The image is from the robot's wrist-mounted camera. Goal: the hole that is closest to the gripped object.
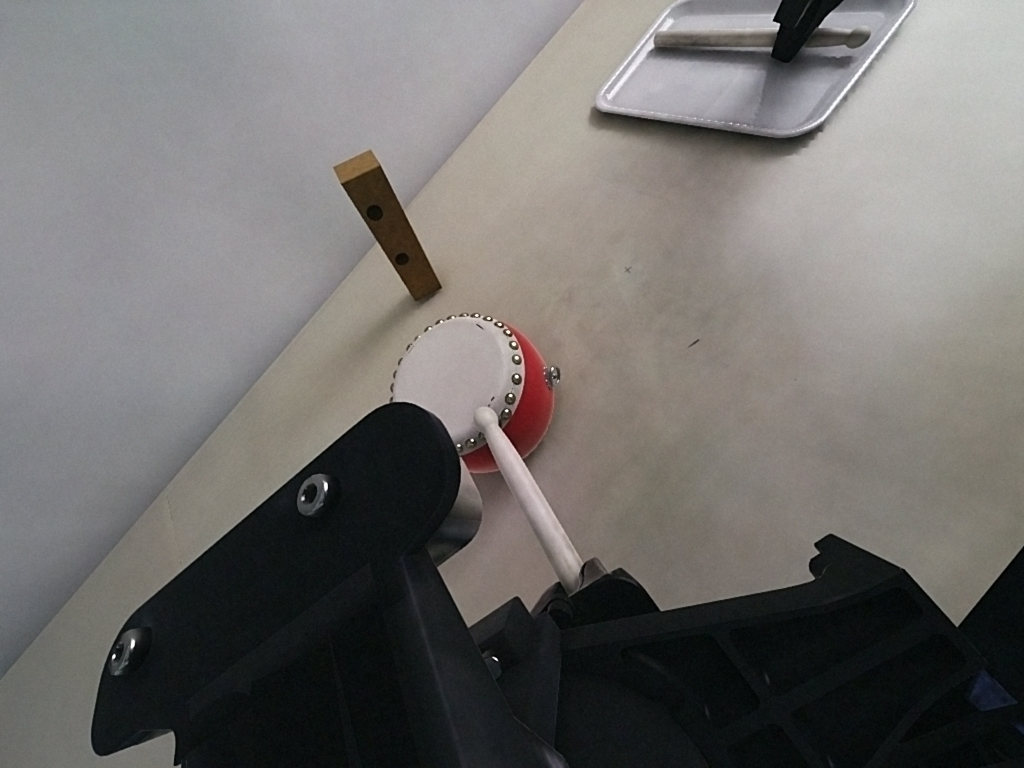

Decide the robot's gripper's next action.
It's lined up and straight, so guide it straight in.
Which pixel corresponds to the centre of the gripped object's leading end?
[479, 409]
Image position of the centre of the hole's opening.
[374, 213]
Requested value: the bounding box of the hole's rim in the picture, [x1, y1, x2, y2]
[366, 205, 382, 220]
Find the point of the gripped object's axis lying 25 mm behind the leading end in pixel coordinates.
[496, 440]
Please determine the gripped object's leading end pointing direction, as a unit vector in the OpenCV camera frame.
[-0.48, -0.72, 0.50]
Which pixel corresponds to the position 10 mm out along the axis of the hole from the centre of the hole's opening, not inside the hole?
[377, 218]
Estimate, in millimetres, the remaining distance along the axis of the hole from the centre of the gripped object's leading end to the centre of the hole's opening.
256 mm
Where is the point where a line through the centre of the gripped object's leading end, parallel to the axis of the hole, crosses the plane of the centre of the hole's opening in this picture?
[374, 213]
